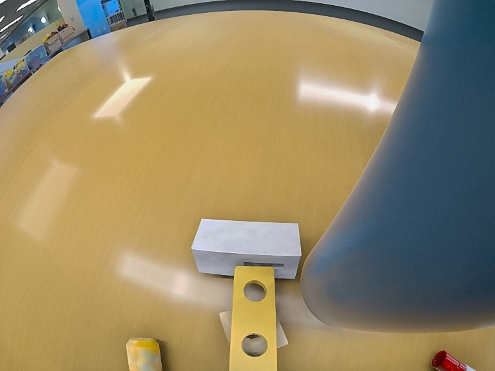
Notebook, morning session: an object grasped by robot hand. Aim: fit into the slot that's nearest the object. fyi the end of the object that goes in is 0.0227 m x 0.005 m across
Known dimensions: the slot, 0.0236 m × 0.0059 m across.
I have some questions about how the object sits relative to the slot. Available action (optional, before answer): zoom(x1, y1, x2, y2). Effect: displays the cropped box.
zoom(140, 181, 330, 371)
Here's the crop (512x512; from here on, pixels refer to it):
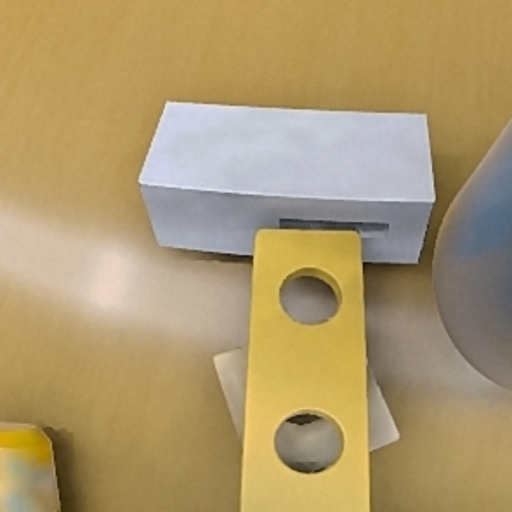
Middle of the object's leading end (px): (308, 232)
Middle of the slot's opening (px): (333, 228)
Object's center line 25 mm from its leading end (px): (306, 342)
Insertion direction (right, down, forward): [0.09, -0.55, 0.83]
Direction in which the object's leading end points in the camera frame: [0.03, -0.67, 0.74]
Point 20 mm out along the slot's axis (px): (328, 309)
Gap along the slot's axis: 1.5 mm
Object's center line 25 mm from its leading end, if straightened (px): (298, 335)
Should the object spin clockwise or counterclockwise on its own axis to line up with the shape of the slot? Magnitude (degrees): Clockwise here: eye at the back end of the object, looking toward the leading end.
Counterclockwise, 7 deg
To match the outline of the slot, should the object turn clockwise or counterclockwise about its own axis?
Counterclockwise
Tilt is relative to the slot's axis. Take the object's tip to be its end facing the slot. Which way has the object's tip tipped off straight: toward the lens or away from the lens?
Toward the lens, by 9°.
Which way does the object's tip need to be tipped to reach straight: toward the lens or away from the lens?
Away from the lens, by 9°.
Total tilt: 9 deg
